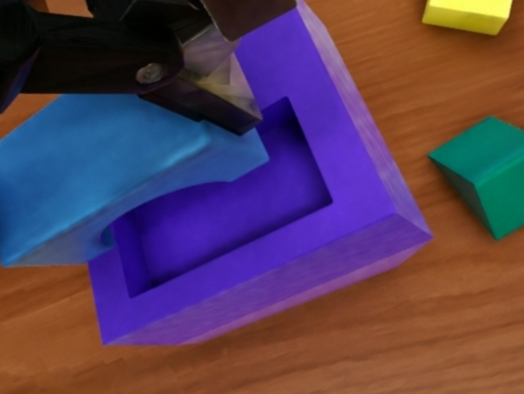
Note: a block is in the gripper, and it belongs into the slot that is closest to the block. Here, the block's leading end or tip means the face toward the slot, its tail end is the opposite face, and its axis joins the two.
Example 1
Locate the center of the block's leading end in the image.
[150, 166]
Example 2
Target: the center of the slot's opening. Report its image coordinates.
[205, 201]
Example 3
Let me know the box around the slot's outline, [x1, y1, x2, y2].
[108, 95, 334, 300]
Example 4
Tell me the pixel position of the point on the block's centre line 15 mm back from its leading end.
[115, 159]
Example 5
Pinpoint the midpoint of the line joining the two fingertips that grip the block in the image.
[137, 164]
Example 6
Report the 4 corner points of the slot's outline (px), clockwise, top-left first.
[108, 200], [287, 95], [334, 202], [129, 300]
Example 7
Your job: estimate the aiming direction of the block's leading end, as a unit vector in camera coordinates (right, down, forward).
[0.52, 0.16, 0.84]
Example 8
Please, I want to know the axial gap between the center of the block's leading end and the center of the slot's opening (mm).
11
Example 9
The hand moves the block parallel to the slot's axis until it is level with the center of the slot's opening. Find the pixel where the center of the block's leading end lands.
[174, 176]
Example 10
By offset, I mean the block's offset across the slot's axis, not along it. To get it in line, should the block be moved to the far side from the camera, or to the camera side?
To the camera side, 12 mm.
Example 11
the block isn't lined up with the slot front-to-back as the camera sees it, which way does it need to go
forward, toward the camera
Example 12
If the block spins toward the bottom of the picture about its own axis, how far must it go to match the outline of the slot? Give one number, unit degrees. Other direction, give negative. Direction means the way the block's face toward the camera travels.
1
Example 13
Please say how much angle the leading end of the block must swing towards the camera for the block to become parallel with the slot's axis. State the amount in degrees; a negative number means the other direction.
6
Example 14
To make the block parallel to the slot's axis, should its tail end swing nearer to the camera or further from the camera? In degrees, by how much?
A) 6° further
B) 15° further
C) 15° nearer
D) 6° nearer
A
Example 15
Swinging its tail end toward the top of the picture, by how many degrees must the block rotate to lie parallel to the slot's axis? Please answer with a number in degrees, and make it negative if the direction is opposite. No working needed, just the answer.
6
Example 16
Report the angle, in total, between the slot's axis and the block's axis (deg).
8
